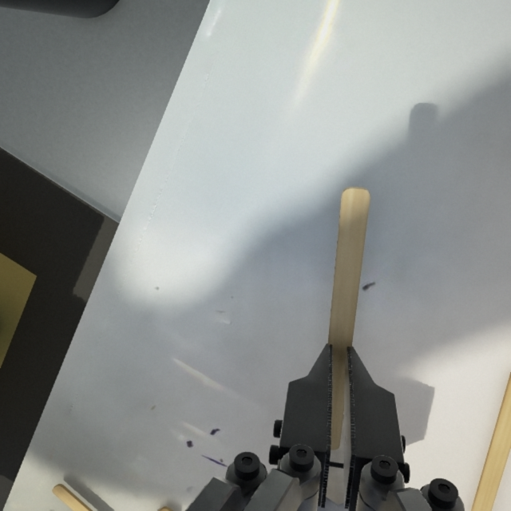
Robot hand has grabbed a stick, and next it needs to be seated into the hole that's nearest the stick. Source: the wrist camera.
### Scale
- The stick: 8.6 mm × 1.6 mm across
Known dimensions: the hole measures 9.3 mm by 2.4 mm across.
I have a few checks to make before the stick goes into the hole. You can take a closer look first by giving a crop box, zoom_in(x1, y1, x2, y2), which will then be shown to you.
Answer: zoom_in(250, 370, 370, 490)
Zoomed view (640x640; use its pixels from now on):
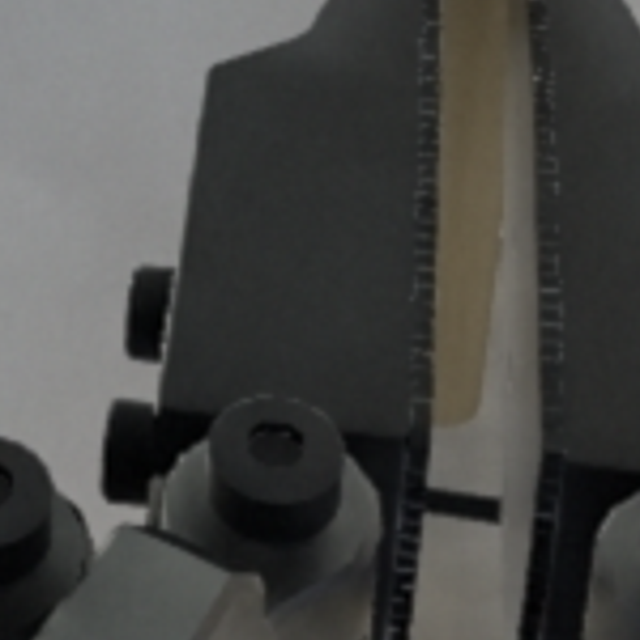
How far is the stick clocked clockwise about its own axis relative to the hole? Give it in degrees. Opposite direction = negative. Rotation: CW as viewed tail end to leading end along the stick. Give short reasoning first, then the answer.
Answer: Across its leading end, its midline runs from (368, 409) to (472, 421)
Matched to the hole, that would run from (368, 408) to (472, 423)
So it's rolled about 2° counterclockwise
Final answer: -2
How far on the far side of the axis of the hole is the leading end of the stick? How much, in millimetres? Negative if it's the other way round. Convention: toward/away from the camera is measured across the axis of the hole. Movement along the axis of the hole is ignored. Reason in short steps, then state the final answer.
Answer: Leading end at (420, 415), hole at (474, 507)
Gap along the axis ≈ 7.7 mm
Pushed straight in, it lands at (411, 491)
Its miss has a component of 3.2 px away from the camera
Scale that way ≈ 9.59 px/mm
Offset = 3.2 / 9.59 = 0.3 mm
Final answer: 0.3
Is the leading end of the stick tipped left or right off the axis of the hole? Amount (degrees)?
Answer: 0 degrees
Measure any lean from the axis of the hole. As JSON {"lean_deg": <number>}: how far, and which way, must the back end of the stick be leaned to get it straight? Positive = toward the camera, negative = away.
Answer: {"lean_deg": -5}
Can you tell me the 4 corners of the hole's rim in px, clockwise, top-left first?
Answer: (414, 486), (534, 505), (535, 528), (413, 509)
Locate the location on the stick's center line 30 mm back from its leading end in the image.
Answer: (452, 124)
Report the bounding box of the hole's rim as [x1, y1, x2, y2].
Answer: [413, 486, 535, 528]
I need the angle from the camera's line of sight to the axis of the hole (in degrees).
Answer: 45 degrees
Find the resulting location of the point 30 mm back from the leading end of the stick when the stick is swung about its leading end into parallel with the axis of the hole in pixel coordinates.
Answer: (458, 100)
